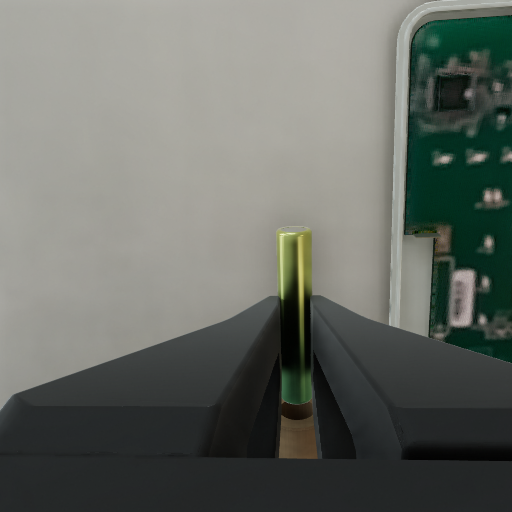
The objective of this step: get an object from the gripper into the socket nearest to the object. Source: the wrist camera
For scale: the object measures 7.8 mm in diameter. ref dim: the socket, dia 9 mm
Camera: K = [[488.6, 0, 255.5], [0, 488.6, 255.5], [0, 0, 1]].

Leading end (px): (296, 399)
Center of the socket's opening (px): (297, 409)
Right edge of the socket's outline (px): (315, 408)
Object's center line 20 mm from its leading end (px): (295, 321)
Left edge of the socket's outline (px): (279, 409)
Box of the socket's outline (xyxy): [279, 398, 315, 420]
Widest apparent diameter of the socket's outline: 36 px
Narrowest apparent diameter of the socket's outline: 21 px
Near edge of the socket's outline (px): (297, 420)
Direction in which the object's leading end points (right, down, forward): [0.04, 0.97, 0.26]
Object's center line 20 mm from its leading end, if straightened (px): (294, 322)
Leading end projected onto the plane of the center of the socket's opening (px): (297, 421)

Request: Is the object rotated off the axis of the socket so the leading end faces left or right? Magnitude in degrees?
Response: 1 deg left

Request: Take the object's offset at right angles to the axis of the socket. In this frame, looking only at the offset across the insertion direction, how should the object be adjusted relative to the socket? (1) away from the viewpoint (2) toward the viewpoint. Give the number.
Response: 1

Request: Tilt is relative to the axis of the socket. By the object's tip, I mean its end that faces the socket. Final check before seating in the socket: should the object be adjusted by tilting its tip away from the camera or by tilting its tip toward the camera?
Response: It should be adjusted by tilting its tip 2° away from the camera.
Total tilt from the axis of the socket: 2 deg
